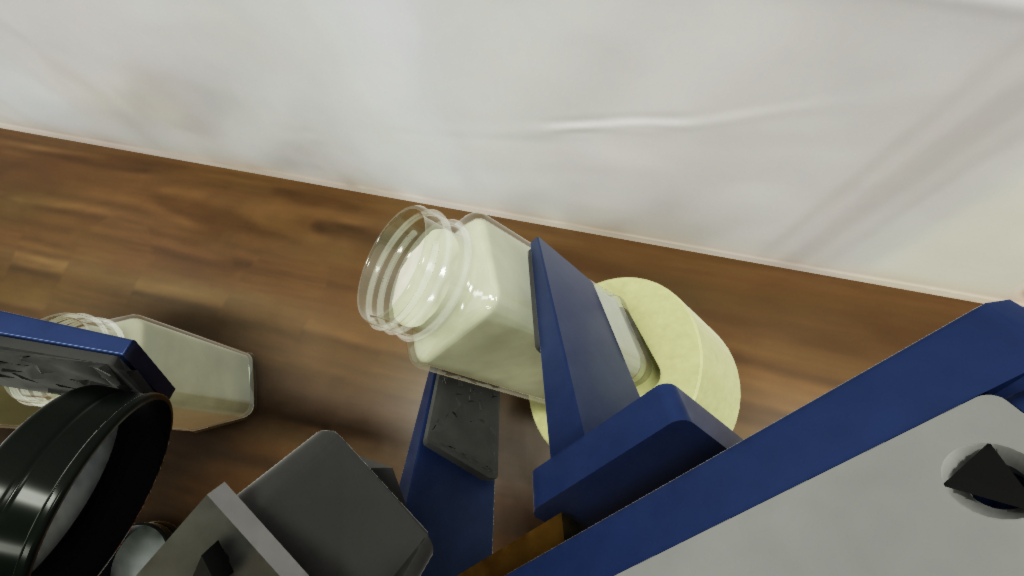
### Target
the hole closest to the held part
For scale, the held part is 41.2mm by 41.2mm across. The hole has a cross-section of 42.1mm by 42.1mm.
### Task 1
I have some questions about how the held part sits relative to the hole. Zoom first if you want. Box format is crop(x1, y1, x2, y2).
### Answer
crop(350, 110, 770, 530)
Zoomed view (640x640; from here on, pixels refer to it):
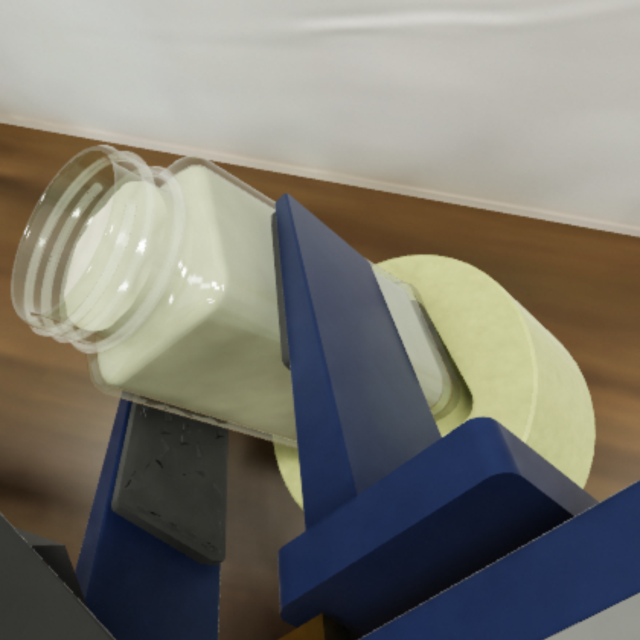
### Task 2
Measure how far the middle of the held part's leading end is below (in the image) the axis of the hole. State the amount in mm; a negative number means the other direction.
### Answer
-2.5
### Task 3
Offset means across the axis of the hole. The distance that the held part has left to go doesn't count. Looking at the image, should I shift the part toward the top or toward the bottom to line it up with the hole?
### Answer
Shift it toward the bottom of the image.
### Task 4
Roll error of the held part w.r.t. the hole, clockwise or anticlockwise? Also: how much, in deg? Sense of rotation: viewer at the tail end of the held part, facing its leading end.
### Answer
Clockwise, 5.5 degrees
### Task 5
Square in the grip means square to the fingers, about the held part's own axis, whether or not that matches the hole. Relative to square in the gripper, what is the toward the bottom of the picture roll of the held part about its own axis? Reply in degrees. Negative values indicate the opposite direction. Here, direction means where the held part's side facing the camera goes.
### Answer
6.8
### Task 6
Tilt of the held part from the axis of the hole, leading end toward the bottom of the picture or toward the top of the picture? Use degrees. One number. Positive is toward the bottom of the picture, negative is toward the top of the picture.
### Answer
-4.3
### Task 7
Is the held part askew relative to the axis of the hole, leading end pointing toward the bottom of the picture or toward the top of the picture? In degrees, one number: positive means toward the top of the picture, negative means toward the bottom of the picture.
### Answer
4.3
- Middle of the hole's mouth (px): (384, 387)
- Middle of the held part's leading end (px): (376, 372)
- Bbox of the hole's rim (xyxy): [308, 291, 482, 491]
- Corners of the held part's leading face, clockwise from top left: (304, 347), (411, 274), (468, 404), (339, 473)
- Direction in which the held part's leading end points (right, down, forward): [0.70, 0.35, 0.62]
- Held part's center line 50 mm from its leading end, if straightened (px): (257, 300)
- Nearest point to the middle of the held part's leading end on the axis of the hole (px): (371, 380)
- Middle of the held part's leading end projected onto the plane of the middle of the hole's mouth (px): (389, 380)
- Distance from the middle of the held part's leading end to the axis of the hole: 2.5 mm
